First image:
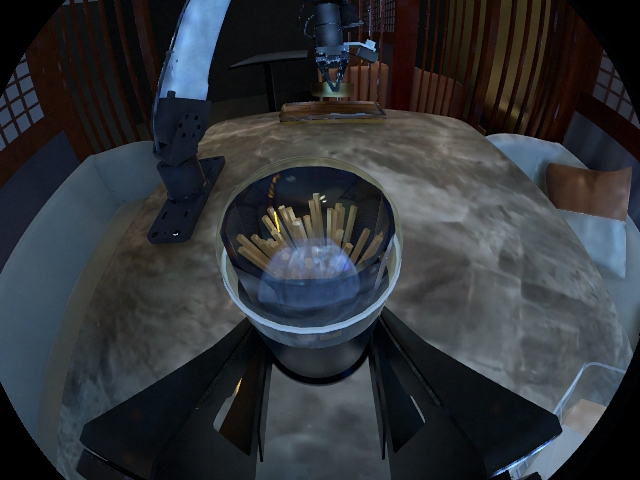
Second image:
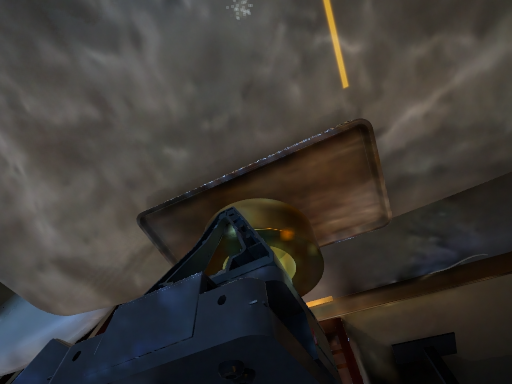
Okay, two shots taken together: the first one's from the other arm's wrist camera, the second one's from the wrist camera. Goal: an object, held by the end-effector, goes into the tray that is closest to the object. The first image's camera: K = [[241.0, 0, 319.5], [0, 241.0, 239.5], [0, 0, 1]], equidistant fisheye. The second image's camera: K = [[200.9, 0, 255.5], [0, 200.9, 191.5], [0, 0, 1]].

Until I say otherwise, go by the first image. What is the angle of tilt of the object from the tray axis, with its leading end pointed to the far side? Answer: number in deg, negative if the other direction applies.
-10

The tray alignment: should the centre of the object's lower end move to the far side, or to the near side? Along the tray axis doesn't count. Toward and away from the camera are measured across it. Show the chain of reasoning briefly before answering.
The first image: leading end at (332, 95), tray at (331, 106)
The second image: leading end at (258, 241), tray at (260, 220)
Let g be the gap along the axis, d the offset away from the first image's camera, and s the offset to the right in the first image
s ≈ 2.3 mm
In the first image it looks 28.7 mm out along the axis: 0.96 g + 0.29 d = 28.7
In the second image it looks 19.2 mm out along the axis: 0.53 g + 0.79 d + 0.32 s = 19.2
Solving: g = 28.6 mm, d = 4.2 mm
Final answer: Near side
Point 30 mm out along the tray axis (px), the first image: (331, 95)
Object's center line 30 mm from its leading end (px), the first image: (332, 83)
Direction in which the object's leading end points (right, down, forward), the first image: [0.01, 0.78, 0.62]
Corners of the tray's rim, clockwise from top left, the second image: (136, 219), (366, 120), (389, 222), (190, 286)
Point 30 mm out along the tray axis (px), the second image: (259, 238)
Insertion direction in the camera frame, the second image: [0.04, -0.41, 0.91]
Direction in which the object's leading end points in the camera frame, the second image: [-0.01, -0.55, 0.83]
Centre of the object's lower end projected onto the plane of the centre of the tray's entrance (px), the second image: (259, 224)
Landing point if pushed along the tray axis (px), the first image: (332, 106)
